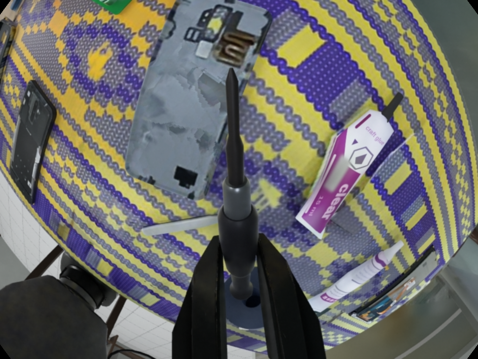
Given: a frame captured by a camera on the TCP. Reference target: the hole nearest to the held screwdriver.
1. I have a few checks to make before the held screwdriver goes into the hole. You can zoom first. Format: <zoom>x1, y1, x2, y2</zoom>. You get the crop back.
<zoom>180, 240, 280, 340</zoom>
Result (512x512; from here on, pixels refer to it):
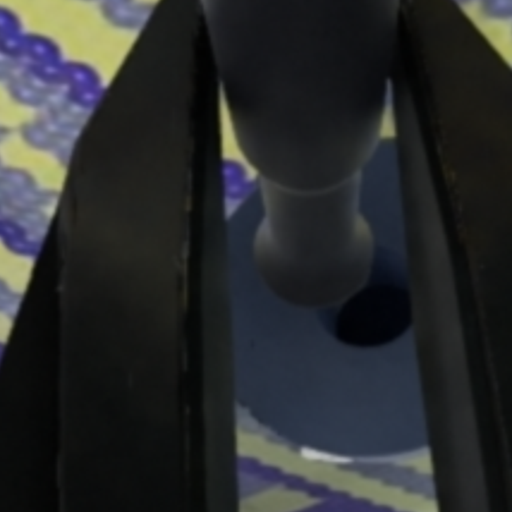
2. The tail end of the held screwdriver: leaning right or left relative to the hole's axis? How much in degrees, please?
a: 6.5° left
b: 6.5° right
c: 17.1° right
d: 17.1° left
b
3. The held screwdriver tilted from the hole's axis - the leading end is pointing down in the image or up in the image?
Down
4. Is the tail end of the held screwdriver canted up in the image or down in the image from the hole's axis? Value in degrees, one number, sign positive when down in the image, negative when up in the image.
-1.7
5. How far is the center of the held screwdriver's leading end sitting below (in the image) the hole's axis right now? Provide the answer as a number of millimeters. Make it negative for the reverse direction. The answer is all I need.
-2
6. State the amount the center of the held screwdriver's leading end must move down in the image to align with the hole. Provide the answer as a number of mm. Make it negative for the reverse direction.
2
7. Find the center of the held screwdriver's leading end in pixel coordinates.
(314, 254)
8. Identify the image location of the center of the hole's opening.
(367, 295)
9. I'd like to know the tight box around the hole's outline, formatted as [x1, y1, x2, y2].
[312, 245, 422, 347]
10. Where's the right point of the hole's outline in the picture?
(422, 292)
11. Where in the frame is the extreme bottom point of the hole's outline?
(368, 347)
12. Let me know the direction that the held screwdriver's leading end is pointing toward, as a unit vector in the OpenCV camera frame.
[0.02, 0.72, 0.69]
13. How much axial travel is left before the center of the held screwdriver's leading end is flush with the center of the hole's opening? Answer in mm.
Can't tell exactly from nearly end-on: roughly 18 to 35 mm. A side view would settle it.
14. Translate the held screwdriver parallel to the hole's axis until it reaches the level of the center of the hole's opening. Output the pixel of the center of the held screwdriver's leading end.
(331, 284)
